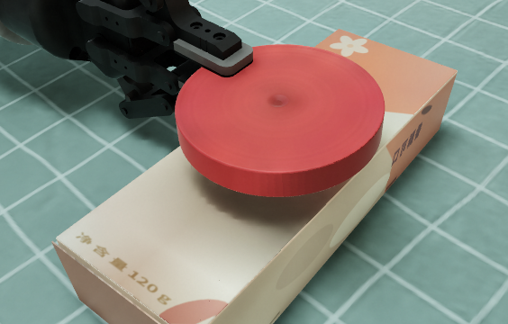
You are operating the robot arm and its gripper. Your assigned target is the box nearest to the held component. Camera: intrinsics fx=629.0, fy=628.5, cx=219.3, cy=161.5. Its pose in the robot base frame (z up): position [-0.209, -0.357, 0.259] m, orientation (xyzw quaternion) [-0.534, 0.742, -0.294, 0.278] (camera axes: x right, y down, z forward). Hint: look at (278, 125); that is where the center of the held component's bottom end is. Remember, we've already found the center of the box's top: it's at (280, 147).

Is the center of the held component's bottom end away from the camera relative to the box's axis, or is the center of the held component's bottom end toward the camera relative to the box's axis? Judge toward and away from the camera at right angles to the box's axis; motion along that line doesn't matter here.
Toward

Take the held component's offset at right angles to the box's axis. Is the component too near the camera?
Yes

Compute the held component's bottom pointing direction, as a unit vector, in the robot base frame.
[0.01, 0.02, -1.00]

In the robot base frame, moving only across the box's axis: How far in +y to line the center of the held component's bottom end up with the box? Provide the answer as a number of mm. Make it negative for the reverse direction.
-2.4

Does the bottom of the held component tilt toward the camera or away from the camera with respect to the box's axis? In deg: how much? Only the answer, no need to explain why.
0 degrees

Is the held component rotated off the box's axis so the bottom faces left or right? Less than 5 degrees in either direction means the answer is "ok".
ok

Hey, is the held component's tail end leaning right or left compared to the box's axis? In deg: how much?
Right, 1 degree

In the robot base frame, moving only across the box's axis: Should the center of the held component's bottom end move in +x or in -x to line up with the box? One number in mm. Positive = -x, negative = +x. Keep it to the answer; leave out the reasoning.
-4.8
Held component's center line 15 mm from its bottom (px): (278, 100)
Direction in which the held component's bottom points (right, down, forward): [0.07, 0.73, 0.68]
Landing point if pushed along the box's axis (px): (279, 154)
